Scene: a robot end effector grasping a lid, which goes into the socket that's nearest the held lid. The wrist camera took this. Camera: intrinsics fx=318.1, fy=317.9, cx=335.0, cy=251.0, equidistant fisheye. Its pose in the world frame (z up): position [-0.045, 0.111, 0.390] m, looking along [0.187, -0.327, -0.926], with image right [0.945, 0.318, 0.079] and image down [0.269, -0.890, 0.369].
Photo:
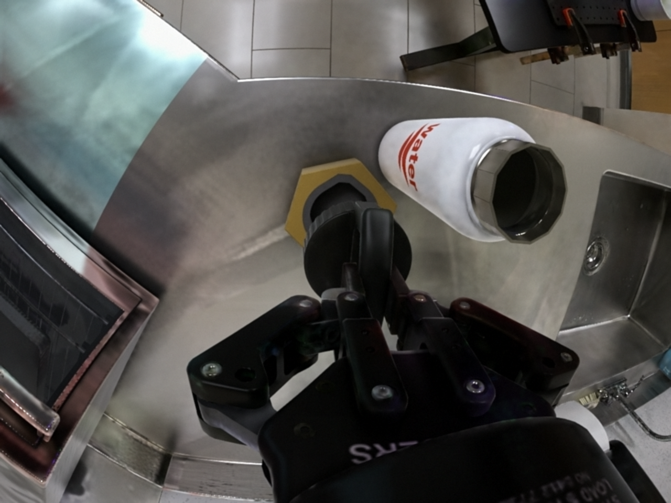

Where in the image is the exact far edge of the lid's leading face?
[369, 292]

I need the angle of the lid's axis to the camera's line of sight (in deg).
23

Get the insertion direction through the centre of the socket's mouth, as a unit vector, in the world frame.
[0.00, 0.00, -1.00]

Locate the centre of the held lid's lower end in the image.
[354, 250]

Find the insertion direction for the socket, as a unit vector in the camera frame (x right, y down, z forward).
[-0.08, -0.37, 0.93]

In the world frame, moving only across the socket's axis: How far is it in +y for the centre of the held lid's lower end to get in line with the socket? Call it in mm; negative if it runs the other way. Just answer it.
-14.0

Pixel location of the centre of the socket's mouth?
[341, 217]

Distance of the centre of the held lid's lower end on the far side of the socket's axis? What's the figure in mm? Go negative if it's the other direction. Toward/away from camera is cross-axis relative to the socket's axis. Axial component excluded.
-17.2

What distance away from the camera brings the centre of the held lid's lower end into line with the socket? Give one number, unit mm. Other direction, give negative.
+17.2

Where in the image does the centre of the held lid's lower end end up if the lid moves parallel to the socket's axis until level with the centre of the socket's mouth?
[336, 202]

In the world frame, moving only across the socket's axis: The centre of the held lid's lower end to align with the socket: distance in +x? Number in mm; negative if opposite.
+10.1

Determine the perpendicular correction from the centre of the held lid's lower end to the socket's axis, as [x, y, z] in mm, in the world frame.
[10.1, -14.0, 0.0]

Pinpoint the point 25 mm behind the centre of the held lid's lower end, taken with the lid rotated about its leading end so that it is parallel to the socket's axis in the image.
[359, 265]

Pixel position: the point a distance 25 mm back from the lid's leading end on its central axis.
[360, 265]
